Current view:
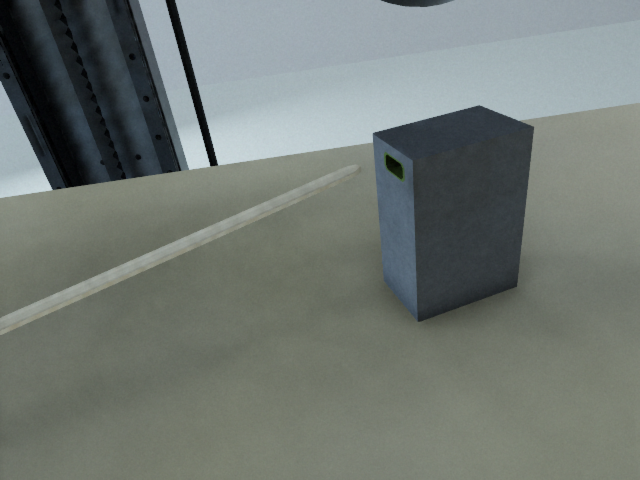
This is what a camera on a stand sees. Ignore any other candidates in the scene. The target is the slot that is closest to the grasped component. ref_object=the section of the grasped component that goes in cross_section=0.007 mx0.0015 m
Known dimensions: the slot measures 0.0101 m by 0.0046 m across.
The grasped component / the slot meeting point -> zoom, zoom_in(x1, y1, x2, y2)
zoom_in(250, 70, 440, 260)
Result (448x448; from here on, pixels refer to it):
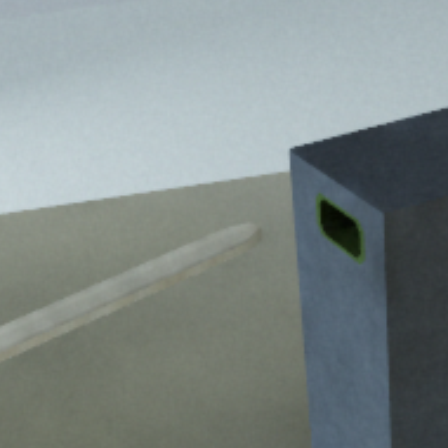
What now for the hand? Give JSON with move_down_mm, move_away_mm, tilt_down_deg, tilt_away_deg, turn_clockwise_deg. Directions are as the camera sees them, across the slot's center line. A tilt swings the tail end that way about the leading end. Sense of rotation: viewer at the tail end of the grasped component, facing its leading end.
{"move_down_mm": 2.2, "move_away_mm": 2.4, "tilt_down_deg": -8, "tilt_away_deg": 5, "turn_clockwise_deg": 8}
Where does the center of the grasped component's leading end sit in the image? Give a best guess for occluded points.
(256, 230)
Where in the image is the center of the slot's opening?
(339, 228)
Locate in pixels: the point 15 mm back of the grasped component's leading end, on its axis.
(140, 281)
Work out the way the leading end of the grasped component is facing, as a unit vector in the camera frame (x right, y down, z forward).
[0.86, -0.41, 0.29]
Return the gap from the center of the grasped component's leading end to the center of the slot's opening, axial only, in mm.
10.8
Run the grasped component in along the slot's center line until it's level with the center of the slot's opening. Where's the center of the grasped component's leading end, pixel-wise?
(342, 206)
